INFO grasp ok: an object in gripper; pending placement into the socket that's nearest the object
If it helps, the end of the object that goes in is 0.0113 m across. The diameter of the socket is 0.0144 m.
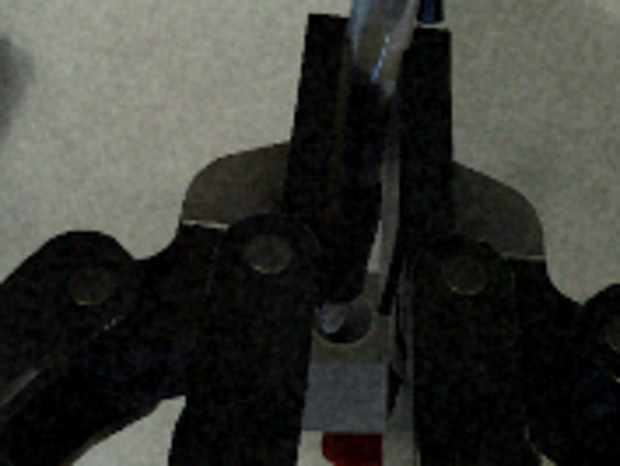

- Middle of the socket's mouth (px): (341, 317)
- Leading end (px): (330, 324)
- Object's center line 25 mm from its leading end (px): (339, 266)
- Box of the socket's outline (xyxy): [310, 290, 371, 344]
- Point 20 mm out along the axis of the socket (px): (349, 272)
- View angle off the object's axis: 28°
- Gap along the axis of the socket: 5.2 mm
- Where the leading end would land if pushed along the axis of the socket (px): (328, 335)
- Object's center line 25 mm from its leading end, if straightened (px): (339, 265)
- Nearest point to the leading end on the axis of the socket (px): (343, 306)

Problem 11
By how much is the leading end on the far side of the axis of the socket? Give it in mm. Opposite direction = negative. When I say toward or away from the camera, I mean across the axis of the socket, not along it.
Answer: -5.4

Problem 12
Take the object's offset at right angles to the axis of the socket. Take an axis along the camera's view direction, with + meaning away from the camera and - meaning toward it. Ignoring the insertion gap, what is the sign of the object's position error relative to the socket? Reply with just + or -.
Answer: -

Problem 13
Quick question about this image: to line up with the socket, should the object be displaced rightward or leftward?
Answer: It should be displaced rightward.

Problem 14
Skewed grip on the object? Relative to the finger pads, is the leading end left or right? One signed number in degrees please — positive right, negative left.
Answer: 0

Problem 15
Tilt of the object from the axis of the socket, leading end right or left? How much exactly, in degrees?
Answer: 0°

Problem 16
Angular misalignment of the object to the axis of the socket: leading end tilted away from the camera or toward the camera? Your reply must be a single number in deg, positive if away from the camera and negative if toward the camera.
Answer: 1

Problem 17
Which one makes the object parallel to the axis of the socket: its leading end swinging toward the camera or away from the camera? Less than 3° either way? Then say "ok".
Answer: ok
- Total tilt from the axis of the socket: 1°
